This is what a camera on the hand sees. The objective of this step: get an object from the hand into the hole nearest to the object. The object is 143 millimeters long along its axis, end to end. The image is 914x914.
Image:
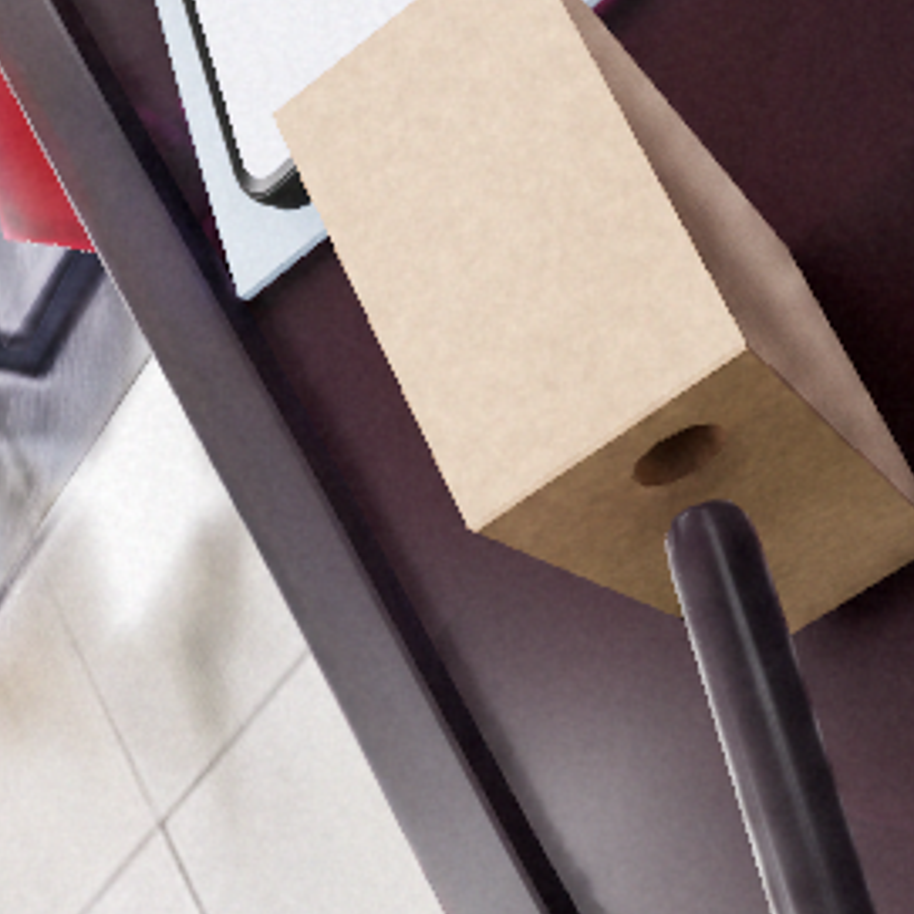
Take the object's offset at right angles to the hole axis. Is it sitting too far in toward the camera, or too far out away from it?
Too far out away from it
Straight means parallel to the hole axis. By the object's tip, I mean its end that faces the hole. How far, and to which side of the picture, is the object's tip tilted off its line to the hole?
9.5° to the right
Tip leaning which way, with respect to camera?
Away from the camera.
